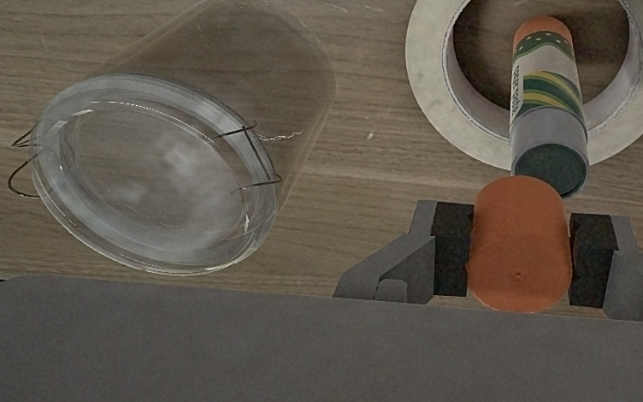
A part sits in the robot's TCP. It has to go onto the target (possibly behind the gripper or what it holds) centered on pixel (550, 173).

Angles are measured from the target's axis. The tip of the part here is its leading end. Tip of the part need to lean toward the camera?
Yes
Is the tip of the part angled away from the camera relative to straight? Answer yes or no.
yes
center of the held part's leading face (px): (518, 215)
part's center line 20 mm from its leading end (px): (518, 264)
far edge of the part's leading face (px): (519, 252)
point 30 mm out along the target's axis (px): (554, 241)
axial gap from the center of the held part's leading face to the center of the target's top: 20.0 mm
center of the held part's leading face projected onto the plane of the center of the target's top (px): (519, 171)
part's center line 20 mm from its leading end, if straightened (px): (517, 268)
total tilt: 4 degrees
